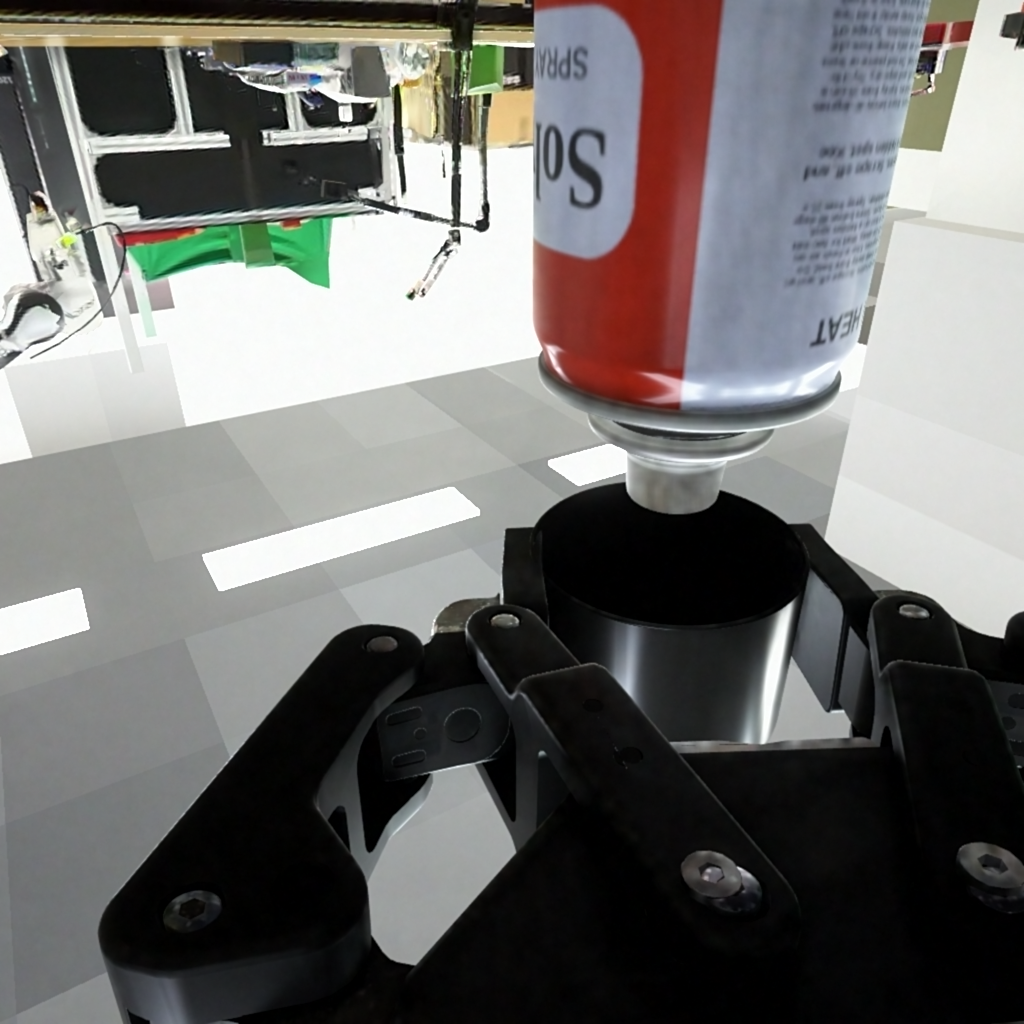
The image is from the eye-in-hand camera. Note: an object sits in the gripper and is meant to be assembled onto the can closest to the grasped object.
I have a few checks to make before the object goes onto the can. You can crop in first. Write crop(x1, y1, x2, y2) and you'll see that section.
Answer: crop(430, 390, 880, 840)
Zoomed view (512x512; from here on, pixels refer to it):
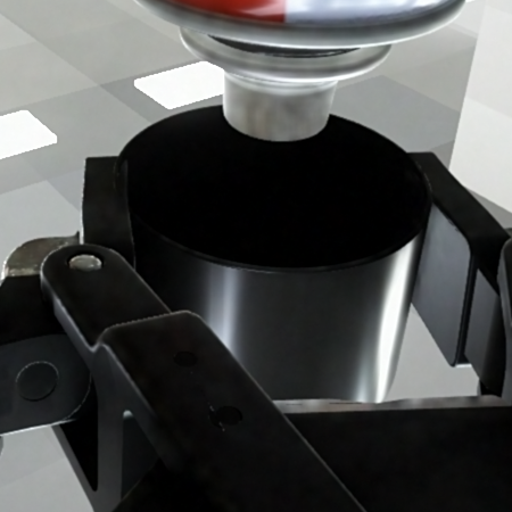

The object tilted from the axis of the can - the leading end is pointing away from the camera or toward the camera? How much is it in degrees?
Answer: 0 degrees

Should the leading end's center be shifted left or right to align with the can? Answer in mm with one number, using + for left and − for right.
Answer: -0.1

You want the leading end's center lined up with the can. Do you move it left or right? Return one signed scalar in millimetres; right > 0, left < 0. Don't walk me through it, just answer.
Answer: 0.1

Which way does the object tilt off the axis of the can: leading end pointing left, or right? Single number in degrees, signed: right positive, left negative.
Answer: -1
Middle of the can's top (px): [275, 118]
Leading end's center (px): [268, 174]
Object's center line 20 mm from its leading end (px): [260, 268]
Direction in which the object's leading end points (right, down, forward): [-0.02, -0.87, -0.50]
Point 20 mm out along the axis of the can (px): [264, 219]

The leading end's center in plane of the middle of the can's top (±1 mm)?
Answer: No
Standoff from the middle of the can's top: 10.7 mm
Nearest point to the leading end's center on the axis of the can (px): [269, 174]
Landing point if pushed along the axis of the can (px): [274, 118]
